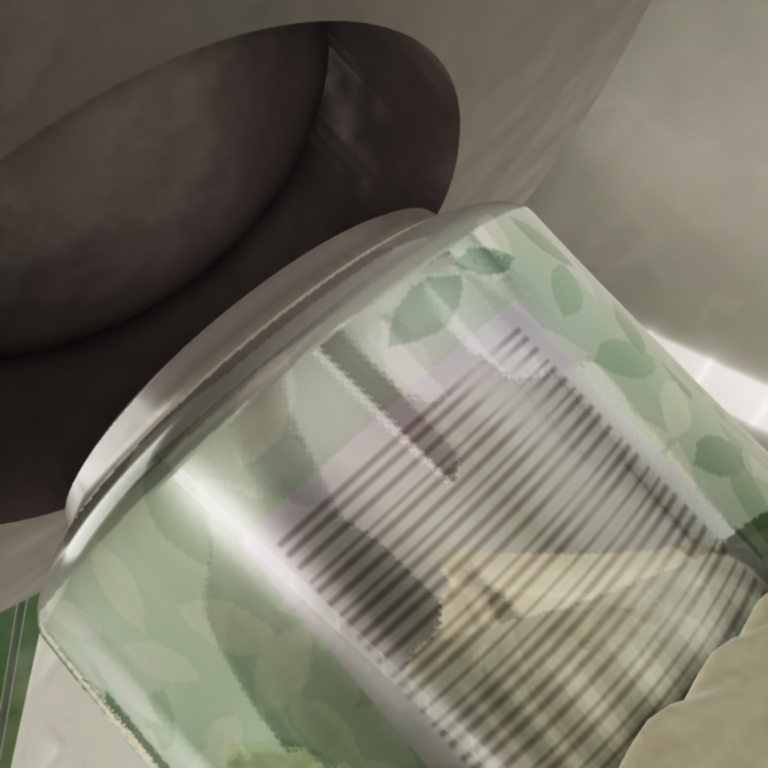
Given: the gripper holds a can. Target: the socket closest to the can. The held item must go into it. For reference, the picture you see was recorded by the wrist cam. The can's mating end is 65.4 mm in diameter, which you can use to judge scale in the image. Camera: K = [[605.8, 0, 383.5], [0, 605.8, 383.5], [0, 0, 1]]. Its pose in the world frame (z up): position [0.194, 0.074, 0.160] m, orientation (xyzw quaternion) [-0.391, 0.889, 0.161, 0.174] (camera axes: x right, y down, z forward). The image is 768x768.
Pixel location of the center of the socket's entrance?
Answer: [224, 324]
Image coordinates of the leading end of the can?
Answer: [269, 371]
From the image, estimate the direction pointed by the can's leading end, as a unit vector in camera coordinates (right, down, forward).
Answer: [-0.67, -0.74, 0.09]
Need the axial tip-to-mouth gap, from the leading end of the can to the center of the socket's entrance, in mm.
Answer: 5
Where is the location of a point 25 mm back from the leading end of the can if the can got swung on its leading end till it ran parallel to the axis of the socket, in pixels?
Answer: [407, 543]
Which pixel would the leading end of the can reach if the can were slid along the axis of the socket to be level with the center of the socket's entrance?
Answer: [244, 339]
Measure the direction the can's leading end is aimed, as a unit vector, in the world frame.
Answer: [0.99, -0.01, 0.10]
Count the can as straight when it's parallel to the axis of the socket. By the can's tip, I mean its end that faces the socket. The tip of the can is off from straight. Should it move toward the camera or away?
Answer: away
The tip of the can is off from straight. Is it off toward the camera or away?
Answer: toward
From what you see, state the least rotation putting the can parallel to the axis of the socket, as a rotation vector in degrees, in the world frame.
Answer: [0, 6, 0]
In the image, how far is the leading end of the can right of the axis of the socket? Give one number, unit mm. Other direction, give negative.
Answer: 1
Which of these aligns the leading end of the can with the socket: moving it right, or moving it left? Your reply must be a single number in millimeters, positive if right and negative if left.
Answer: -1
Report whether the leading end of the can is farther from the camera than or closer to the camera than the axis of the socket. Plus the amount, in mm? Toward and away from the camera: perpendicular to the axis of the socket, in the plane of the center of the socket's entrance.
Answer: 7 mm farther
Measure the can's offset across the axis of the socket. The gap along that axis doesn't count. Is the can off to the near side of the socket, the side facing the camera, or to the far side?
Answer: far
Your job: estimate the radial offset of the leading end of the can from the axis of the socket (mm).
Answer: 7
